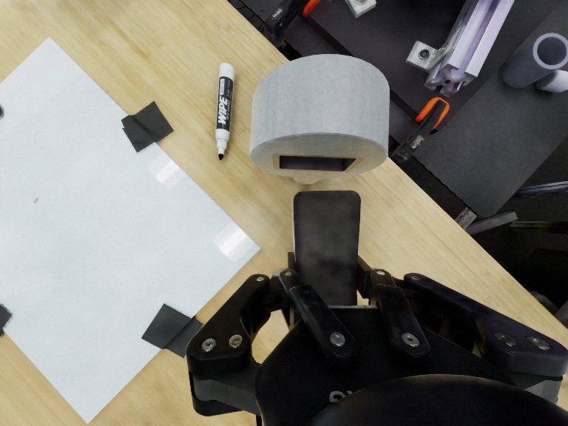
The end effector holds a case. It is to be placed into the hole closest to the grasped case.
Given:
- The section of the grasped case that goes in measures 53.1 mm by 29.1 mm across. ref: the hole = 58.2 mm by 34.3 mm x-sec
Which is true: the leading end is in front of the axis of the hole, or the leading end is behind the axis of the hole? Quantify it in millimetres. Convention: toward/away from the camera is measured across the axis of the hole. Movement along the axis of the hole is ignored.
Can't tell exactly from this view: somewhere between 2.0 mm in front and 10.0 mm behind. A closer look or another angle would help.

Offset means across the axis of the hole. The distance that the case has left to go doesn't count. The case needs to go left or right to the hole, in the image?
Left

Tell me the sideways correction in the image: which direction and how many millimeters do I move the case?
Left, 8.4 mm

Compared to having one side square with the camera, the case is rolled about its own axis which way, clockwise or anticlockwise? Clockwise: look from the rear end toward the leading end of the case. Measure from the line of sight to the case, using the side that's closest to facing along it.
clockwise

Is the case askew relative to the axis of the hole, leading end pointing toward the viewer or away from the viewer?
toward

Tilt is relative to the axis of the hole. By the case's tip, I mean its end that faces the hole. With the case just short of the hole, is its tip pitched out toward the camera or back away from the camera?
Out toward the camera

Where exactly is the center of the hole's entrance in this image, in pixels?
(314, 164)

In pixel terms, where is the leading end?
(323, 190)

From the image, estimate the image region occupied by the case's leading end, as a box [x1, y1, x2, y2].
[296, 189, 354, 191]

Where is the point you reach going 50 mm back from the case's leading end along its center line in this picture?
(323, 249)

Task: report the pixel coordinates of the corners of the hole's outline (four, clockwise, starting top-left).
(277, 155), (358, 158), (343, 171), (279, 168)

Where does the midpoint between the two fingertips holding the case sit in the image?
(320, 260)

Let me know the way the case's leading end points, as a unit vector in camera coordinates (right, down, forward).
[-0.01, -1.00, -0.09]

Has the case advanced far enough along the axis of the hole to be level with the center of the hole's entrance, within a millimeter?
no

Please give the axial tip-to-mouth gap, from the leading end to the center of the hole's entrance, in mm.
20.4 mm

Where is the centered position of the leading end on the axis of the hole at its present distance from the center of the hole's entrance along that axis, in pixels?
(313, 189)

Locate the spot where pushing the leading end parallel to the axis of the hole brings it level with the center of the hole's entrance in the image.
(324, 165)
